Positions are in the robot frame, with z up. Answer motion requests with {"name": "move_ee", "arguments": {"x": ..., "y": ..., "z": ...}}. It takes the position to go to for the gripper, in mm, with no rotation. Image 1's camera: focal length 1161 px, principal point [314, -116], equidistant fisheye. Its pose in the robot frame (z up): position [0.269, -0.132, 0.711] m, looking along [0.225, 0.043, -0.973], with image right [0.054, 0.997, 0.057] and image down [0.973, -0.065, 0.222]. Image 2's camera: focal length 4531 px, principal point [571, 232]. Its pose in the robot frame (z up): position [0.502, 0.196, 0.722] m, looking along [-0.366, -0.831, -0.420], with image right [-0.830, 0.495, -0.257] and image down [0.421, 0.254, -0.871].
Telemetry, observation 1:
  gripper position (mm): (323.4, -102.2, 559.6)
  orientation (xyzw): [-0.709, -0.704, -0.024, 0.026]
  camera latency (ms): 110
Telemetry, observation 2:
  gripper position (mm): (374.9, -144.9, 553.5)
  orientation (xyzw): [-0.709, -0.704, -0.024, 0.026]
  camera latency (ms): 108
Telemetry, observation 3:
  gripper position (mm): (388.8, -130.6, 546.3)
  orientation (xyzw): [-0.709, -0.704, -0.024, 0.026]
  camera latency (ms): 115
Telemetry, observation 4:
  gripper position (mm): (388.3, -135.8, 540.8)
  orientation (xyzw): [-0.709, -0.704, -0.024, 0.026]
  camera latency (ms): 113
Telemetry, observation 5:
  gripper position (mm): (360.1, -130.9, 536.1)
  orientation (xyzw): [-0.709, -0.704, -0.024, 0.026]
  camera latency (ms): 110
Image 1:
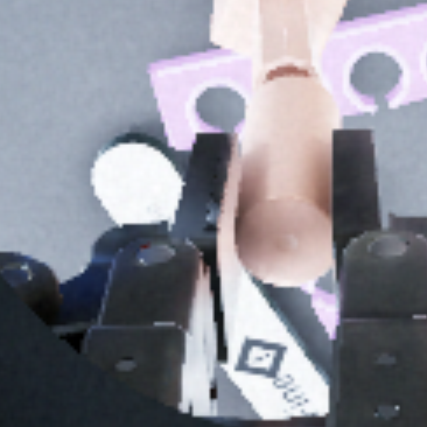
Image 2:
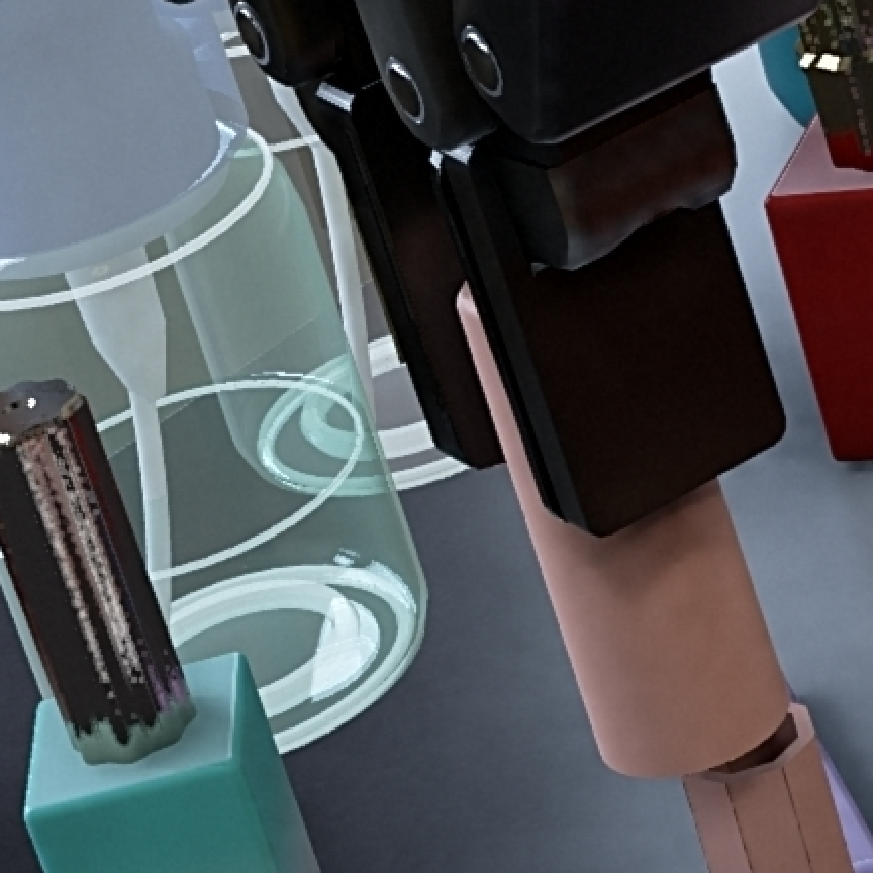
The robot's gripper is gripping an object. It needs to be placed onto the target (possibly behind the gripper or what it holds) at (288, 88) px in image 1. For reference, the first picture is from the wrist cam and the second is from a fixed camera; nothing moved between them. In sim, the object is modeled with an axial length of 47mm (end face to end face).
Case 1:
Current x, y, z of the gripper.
(360.1, -130.9, 536.1)

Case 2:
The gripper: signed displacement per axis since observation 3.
(-28.7, -0.3, -10.2)

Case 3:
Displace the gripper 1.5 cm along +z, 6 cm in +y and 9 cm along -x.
{"name": "move_ee", "arguments": {"x": 270.1, "y": -70.9, "z": 551.1}}

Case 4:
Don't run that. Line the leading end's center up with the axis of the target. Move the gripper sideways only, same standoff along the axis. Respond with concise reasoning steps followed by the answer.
Now at (360.1, -130.9, 536.1)
Move by (-4.4, -0.5, 0.0)
x: 360.1 - 4.4 = 355.7
y: -130.9 - 0.5 = -131.4
z: 536.1 + 0.0 = 536.1
Answer: {"name": "move_ee", "arguments": {"x": 355.7, "y": -131.4, "z": 536.1}}

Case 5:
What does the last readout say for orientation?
[-0.709, -0.704, -0.024, 0.026]
